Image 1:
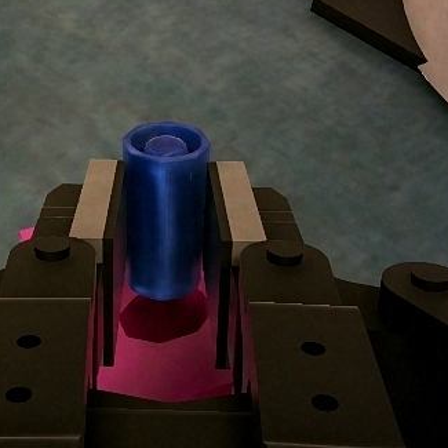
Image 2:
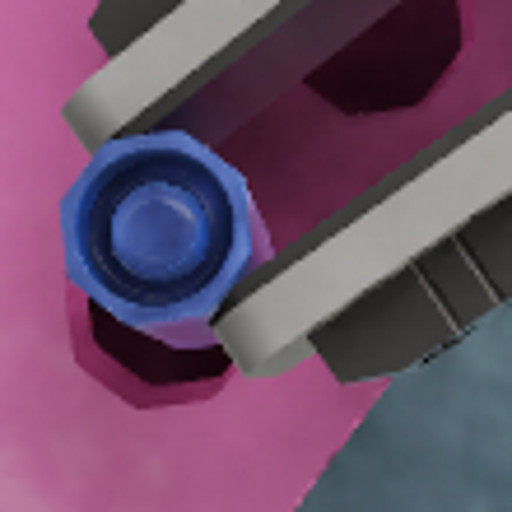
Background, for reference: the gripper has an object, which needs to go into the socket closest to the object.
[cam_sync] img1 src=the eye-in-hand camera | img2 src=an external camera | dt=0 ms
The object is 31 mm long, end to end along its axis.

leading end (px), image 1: [162, 277]
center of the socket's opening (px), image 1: [165, 313]
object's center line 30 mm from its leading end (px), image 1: [166, 145]
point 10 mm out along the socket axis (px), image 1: [157, 274]
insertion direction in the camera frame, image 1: [0.19, 0.89, 0.41]
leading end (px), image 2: [196, 270]
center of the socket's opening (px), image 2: [161, 313]
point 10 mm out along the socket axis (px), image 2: [153, 322]
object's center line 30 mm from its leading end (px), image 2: [155, 228]
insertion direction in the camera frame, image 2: [0.09, -0.12, 0.99]
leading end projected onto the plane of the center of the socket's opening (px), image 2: [204, 261]
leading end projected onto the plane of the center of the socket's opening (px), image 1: [173, 330]
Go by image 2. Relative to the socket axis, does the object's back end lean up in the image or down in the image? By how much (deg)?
up, 10.9 degrees
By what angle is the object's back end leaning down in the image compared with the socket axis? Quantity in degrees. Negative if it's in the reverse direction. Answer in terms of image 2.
-10.9
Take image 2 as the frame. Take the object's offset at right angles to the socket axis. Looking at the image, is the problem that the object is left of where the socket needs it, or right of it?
It's right of it.
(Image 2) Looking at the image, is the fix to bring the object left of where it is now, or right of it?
The fix is to bring it left.
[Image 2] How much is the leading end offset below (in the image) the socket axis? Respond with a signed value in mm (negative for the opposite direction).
-5.5
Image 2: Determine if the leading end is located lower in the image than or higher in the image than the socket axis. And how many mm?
higher, 5.5 mm
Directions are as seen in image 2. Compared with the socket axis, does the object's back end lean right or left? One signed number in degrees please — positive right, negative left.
-3.4
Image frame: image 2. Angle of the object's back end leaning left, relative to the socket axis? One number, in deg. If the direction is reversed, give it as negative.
3.4
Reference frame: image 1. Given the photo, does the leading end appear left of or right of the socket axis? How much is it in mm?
right, 1.0 mm
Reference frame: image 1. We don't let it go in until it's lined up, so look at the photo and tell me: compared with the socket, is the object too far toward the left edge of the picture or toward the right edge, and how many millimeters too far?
Toward the right edge, 1.0 mm
